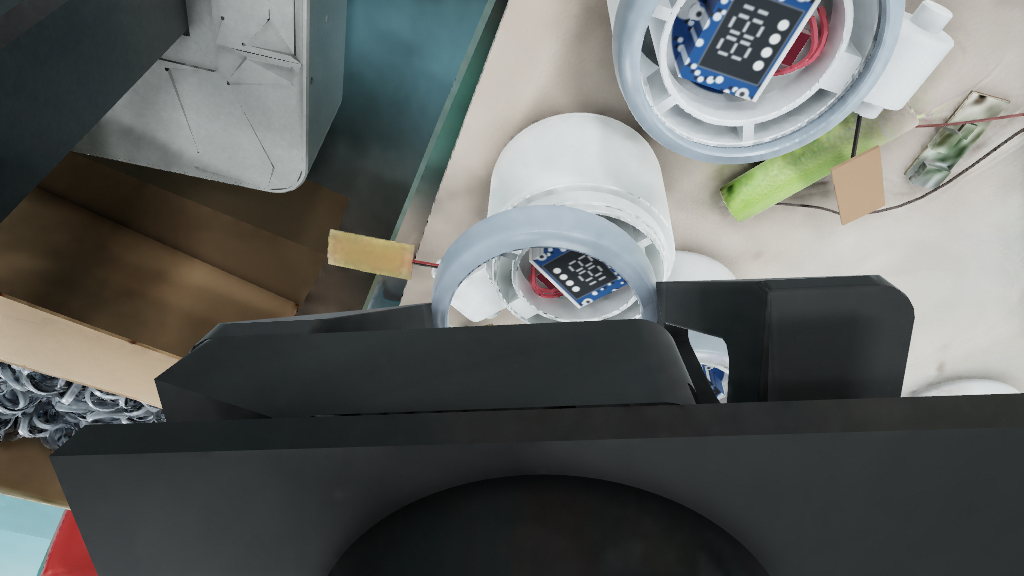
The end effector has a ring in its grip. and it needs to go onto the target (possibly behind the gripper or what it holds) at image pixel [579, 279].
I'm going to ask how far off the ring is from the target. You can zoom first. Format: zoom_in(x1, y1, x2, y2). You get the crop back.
zoom_in(280, 30, 730, 480)
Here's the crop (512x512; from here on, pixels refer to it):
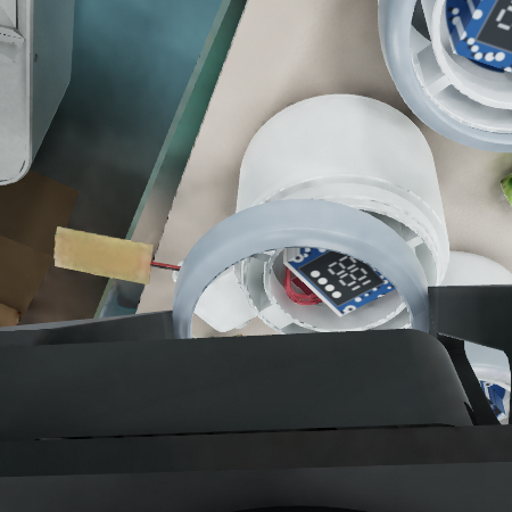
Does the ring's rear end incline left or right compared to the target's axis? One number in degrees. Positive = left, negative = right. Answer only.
-0.7
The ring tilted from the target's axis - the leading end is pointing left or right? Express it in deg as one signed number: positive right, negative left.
-0.7
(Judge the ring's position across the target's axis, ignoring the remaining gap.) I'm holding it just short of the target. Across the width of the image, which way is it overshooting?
To the left.
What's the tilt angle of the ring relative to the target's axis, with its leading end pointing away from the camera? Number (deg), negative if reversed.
8.5
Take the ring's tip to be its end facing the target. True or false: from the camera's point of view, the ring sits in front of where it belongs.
True
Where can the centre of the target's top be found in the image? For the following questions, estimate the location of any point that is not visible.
(340, 283)
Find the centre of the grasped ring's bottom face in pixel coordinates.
(300, 310)
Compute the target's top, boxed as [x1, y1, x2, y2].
[242, 205, 440, 348]
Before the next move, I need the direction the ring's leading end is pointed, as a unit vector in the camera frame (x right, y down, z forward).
[0.04, -0.59, 0.81]
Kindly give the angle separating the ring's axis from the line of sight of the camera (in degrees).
37.5 degrees
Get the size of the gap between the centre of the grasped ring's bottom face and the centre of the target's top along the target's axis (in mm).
18 mm
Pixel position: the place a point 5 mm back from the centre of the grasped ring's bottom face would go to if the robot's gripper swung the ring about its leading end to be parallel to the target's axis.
(300, 325)
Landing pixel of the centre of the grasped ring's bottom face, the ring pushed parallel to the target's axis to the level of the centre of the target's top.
(300, 259)
